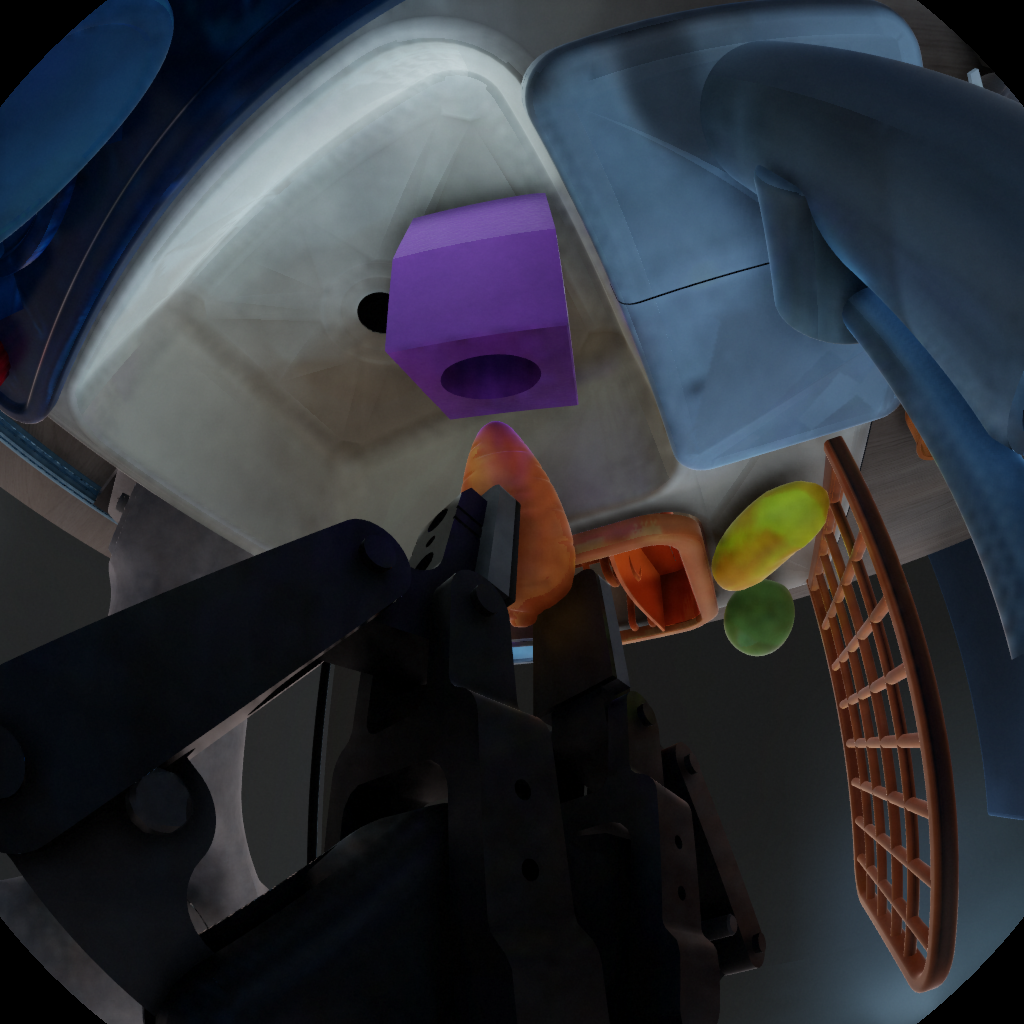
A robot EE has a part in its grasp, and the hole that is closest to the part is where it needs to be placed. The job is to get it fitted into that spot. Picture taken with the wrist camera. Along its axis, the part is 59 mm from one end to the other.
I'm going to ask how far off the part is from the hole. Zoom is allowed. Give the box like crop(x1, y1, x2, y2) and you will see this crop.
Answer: crop(250, 270, 650, 670)
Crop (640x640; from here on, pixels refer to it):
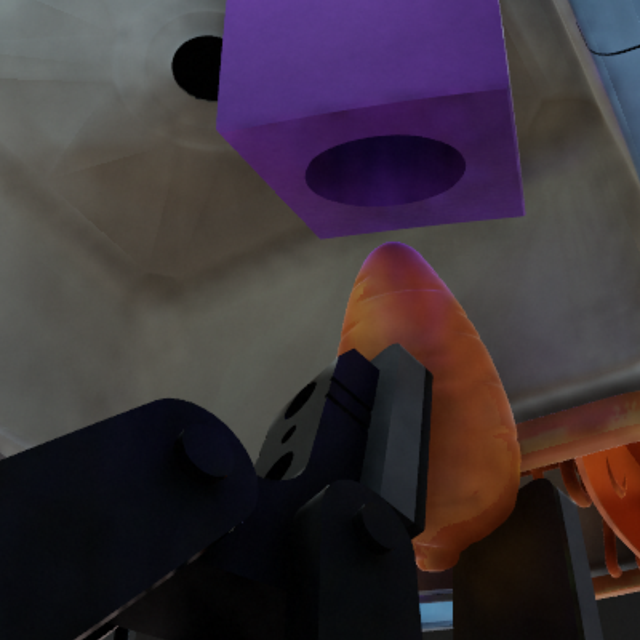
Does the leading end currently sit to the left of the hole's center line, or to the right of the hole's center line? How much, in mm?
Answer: right, 0.6 mm
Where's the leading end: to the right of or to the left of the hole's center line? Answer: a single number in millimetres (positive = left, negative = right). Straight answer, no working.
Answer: -0.6
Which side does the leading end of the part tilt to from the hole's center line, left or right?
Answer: left
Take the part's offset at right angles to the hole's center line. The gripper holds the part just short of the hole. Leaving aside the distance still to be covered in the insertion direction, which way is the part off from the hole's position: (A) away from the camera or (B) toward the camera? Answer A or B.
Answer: A
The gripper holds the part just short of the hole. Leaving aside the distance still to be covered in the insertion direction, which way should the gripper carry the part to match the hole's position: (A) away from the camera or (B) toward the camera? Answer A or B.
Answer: B
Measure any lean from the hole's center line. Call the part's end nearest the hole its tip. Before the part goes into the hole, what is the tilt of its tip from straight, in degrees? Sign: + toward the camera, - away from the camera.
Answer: -7°
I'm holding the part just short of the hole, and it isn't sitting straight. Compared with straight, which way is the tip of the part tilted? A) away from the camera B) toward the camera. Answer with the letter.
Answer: A
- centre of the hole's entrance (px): [385, 174]
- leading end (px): [392, 246]
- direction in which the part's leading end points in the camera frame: [-0.15, -0.95, 0.27]
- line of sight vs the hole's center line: 64 deg
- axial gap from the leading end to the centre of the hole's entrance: 6.4 mm
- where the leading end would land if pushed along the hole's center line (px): [391, 214]
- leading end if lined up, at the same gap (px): [387, 209]
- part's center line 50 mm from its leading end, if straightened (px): [405, 520]
